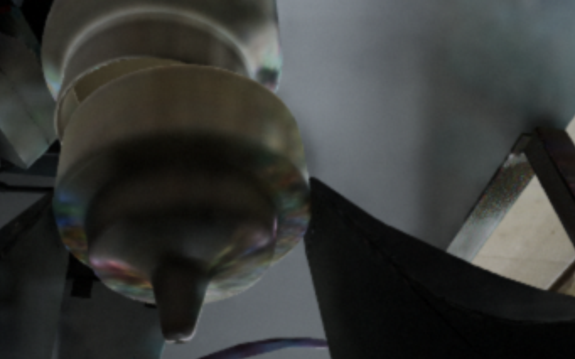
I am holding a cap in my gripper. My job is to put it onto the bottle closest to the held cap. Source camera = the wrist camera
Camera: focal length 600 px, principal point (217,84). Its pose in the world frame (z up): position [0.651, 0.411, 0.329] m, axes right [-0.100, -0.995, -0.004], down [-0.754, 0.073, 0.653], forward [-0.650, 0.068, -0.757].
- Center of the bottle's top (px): (154,133)
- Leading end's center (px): (183,153)
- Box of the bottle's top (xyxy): [54, 54, 254, 197]
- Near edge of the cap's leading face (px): (193,62)
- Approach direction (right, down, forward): [0.00, -0.65, 0.76]
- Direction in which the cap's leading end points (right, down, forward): [-0.05, -0.66, 0.75]
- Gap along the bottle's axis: 9.0 mm
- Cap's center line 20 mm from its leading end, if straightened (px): (179,219)
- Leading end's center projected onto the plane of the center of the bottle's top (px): (184,128)
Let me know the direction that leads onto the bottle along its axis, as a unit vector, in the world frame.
[0.00, 0.00, -1.00]
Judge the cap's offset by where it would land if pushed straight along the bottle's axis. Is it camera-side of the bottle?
Yes.
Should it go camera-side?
No.
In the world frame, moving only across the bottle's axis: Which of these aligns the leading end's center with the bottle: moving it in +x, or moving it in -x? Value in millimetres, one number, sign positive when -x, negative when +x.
1.1
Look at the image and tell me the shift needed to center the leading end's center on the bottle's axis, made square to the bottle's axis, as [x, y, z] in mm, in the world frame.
[-1.1, 8.1, 0.0]
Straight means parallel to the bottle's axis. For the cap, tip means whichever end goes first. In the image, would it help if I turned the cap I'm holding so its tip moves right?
Yes
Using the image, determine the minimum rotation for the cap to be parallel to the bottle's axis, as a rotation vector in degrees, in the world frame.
[-3, 1, 0]
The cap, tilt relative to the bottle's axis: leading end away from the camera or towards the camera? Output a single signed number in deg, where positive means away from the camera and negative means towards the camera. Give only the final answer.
0
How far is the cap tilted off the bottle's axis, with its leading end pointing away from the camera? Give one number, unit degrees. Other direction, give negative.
0
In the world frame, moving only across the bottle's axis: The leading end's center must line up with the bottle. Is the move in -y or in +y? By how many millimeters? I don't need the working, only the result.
8.1 mm +y
